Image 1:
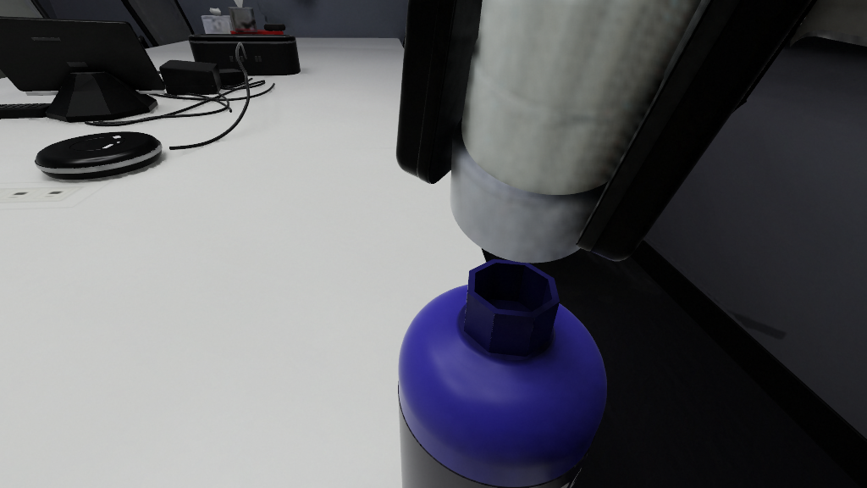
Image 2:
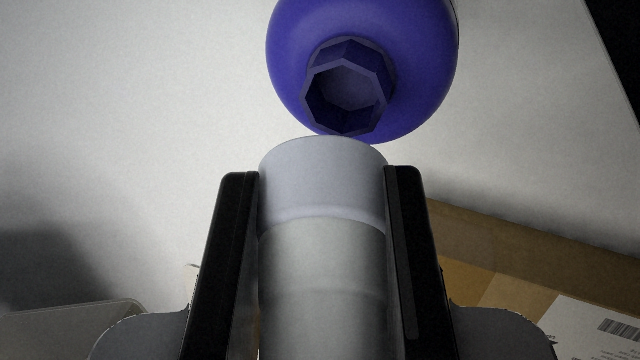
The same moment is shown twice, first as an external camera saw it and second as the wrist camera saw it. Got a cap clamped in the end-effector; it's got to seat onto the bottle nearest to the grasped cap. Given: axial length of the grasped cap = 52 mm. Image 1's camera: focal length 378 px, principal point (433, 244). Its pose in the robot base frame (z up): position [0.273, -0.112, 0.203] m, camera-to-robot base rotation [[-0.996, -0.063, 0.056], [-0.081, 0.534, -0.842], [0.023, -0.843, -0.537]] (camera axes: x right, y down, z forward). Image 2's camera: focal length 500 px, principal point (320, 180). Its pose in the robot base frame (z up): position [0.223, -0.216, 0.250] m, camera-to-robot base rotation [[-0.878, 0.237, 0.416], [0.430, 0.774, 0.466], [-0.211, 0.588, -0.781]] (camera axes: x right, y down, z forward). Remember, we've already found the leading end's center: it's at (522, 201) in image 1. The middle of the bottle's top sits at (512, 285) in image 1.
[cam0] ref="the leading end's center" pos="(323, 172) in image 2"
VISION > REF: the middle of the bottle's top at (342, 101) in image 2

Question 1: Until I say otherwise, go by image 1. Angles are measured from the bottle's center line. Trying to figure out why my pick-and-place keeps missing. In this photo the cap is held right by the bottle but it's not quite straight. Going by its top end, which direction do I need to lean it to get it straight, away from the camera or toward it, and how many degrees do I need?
Away from the camera, 24.4°

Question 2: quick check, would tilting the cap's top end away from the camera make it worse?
no

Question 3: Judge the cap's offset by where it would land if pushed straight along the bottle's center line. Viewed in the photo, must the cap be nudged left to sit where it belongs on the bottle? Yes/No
No

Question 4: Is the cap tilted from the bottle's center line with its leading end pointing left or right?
Left

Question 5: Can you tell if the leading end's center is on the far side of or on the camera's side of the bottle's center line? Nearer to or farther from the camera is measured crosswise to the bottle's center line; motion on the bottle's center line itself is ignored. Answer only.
Camera's side

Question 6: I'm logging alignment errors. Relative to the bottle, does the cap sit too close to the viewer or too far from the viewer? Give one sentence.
It sits too close to the viewer.
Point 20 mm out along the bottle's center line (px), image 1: (526, 199)
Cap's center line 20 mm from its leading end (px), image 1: (552, 102)
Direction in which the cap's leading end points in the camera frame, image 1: [0.01, 0.54, 0.84]
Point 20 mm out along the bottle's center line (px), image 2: (323, 151)
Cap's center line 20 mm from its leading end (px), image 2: (323, 272)
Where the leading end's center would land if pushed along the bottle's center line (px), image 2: (343, 117)
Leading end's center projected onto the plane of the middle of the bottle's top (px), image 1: (506, 296)
